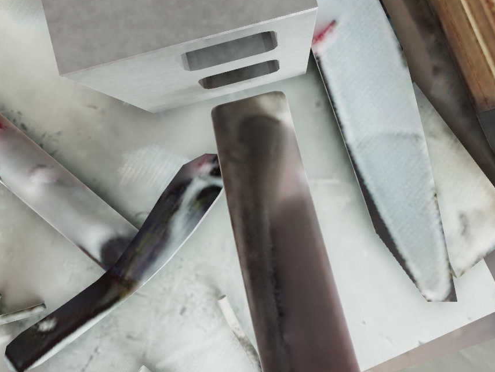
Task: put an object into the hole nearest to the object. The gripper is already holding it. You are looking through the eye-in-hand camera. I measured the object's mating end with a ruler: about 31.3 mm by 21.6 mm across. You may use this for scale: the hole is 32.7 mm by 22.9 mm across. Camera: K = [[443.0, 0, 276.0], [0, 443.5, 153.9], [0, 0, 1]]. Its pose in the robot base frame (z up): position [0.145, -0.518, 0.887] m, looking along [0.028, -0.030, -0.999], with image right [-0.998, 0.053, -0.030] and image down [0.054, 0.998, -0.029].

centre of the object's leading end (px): (248, 106)
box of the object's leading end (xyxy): [207, 86, 285, 125]
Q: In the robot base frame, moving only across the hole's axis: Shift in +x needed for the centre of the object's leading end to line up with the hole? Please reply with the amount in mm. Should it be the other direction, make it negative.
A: 0
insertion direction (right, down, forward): [-0.25, -0.97, 0.04]
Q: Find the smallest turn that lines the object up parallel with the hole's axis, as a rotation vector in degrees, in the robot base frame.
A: [-17, -3, -1]
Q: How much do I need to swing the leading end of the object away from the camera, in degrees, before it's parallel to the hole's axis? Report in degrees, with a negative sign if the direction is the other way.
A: -17
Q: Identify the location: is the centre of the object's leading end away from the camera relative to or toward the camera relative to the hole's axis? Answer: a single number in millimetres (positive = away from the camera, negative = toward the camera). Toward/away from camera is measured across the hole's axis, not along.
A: 2
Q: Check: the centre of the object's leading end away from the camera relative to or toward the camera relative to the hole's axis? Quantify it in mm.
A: 2 mm away
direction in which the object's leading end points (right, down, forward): [-0.24, -0.91, 0.33]
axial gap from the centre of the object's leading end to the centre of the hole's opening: 13 mm
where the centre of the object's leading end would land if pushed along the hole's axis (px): (240, 76)
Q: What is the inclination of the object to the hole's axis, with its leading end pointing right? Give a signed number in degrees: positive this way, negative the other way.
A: 0
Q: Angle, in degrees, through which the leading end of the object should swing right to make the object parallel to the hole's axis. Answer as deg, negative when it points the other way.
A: 0
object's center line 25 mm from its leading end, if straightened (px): (264, 166)
